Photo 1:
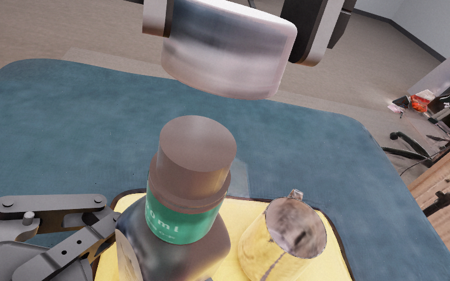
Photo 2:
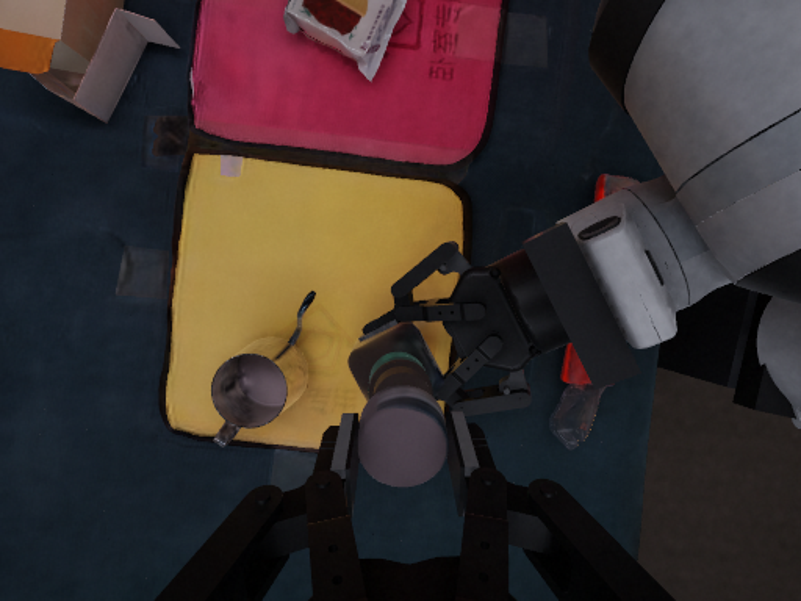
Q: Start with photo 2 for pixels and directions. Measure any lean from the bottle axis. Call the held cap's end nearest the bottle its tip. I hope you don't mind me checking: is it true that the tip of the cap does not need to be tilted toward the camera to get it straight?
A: Yes
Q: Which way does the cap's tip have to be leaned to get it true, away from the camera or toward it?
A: Away
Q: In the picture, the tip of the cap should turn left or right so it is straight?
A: left
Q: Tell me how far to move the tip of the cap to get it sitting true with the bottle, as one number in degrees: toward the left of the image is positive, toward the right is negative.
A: 3°
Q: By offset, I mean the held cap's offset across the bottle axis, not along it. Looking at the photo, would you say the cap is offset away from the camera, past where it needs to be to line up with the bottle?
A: Yes
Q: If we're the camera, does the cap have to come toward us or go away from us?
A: toward us
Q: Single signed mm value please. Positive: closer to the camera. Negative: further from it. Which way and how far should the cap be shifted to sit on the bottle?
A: 2
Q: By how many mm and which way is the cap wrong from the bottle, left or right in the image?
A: 2 mm left
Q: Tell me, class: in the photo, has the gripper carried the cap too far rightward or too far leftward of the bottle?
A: It has carried it too far leftward.
